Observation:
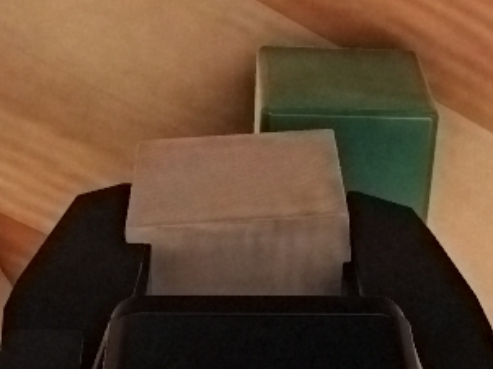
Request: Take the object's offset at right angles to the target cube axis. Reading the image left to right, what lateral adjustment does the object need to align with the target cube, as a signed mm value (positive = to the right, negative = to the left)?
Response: +17 mm

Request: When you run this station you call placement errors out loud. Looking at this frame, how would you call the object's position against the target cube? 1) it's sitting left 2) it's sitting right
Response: 1

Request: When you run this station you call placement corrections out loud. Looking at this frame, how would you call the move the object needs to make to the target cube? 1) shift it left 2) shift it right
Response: 2

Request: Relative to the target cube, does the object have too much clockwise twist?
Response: No.

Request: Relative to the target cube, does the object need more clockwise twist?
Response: Yes.

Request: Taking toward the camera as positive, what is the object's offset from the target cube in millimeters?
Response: 1 mm

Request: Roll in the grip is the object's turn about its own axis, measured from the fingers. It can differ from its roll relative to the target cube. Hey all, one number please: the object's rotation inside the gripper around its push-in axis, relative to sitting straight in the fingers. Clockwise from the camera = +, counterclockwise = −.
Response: -5.2°

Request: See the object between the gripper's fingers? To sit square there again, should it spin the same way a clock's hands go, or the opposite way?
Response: It should spin the same way as a clock's hands, by 5.2°.
